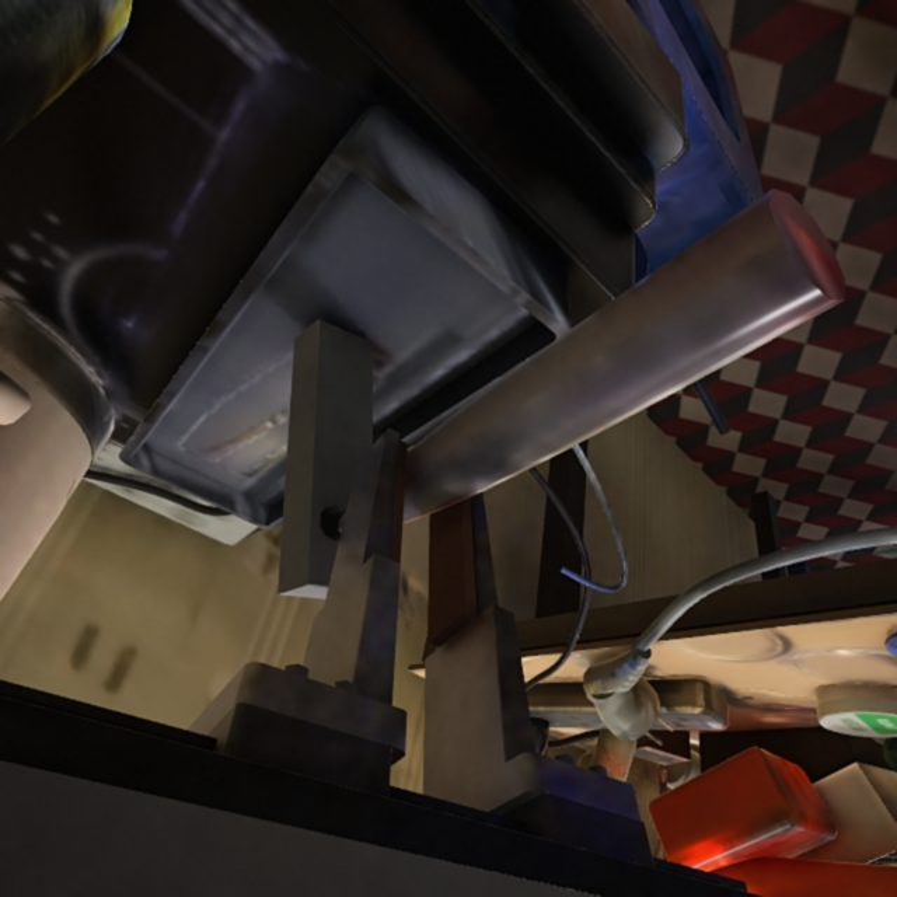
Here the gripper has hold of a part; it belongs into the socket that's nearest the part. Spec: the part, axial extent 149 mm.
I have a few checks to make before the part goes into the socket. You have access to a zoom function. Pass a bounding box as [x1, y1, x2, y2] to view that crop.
[260, 450, 410, 600]
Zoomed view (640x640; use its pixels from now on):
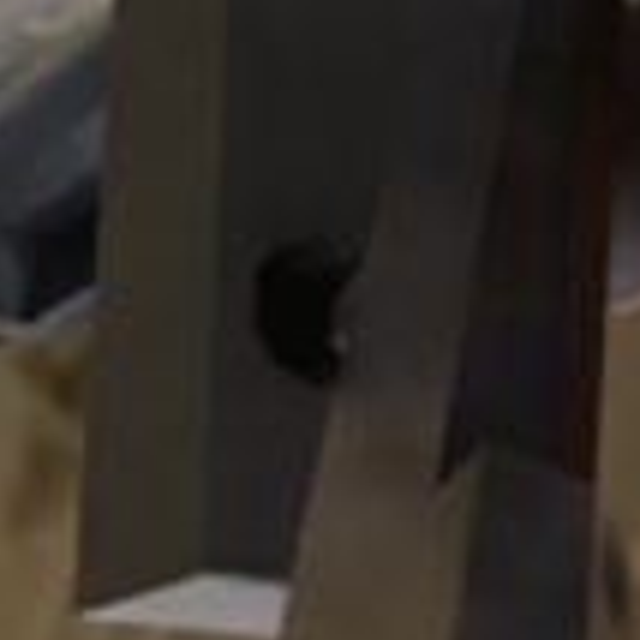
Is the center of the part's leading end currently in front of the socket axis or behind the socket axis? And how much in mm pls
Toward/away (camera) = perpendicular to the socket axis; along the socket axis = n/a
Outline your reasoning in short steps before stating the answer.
Leading end at (377, 328), socket at (319, 308)
Gap along the axis ≈ 6.9 mm
Pushed straight in, it lands at (325, 349)
Its miss has a component of 9.2 px toward the viewer
Scale that way ≈ 10.58 px/mm
Offset = 9.2 / 10.58 = 0.9 mm
Answer: In front, 0.9 mm
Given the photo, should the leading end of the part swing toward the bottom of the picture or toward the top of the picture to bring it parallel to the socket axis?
Up
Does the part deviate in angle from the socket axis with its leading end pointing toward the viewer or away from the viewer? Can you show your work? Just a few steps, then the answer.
Leading end at (377, 328)
30 mm back along its center line: (571, 209)
If it were straight, that would be at (635, 226)
The difference has a component of 48.2 px toward the viewer
At about 10.84 px/mm, that's 48.2 / 10.84 = 4.4 mm
Its rear end leans asin(4.4 / 30) = 8° that way, so its leading end points away from the viewer
Answer: Away
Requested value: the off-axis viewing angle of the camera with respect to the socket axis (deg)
37°
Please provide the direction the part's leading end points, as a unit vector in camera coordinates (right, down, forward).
[-0.55, 0.36, 0.75]
